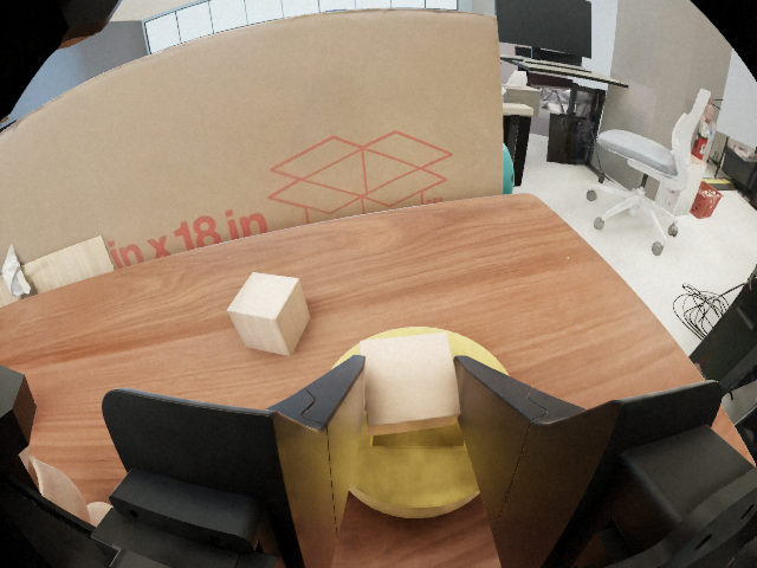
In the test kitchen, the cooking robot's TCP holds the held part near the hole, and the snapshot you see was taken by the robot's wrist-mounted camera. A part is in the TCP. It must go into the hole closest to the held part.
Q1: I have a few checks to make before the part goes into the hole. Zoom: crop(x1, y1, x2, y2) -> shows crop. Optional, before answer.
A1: crop(300, 290, 520, 510)
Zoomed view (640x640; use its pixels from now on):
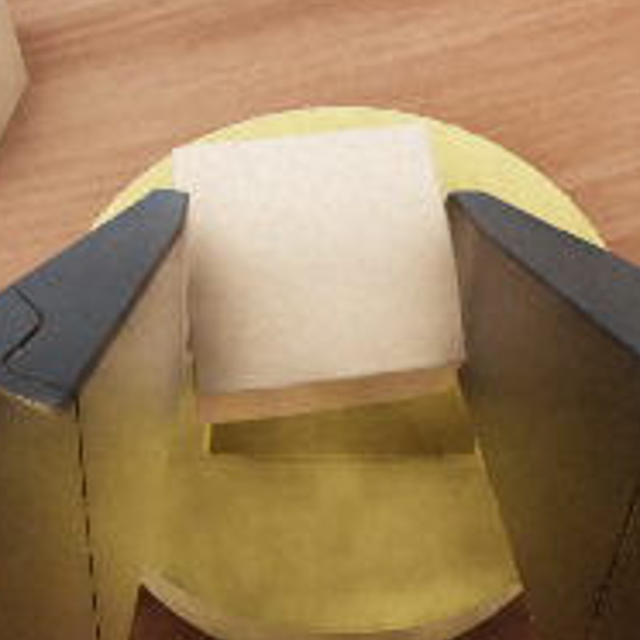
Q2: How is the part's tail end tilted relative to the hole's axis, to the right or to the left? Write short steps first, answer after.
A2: Bottom at [307, 297]
10 mm back along its center line: [315, 269]
If it were straight, that would be at [309, 253]
The difference has a component of 7.1 px to the right
At about 9.08 px/mm, that's 7.1 / 9.08 = 0.8 mm
Its tail end leans asin(0.8 / 10) = 5° that way, so its bottom points to the left
So: Right
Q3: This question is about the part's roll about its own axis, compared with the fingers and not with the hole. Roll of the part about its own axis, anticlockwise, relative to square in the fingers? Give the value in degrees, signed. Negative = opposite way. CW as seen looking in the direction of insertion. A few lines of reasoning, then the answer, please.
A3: Across its bottom, its midline runs from [186, 309] to [425, 281]
Square in the fingers, that would run from [185, 295] to [427, 296]
So it's rolled about 7° anticlockwise
So: 7
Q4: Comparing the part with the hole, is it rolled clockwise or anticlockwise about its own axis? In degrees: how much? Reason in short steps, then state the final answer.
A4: Across its bottom, its midline runs from [186, 309] to [425, 281]
Matched to the hole, that would run from [185, 291] to [427, 300]
So it's rolled about 9° anticlockwise
So: 9 degrees anticlockwise
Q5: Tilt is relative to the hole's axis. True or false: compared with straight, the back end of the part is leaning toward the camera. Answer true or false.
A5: true
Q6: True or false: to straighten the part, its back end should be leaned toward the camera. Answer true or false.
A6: false
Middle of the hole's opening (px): [346, 334]
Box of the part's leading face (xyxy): [175, 177, 447, 425]
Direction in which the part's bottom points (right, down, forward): [-0.01, 0.59, 0.81]
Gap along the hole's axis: 8.9 mm
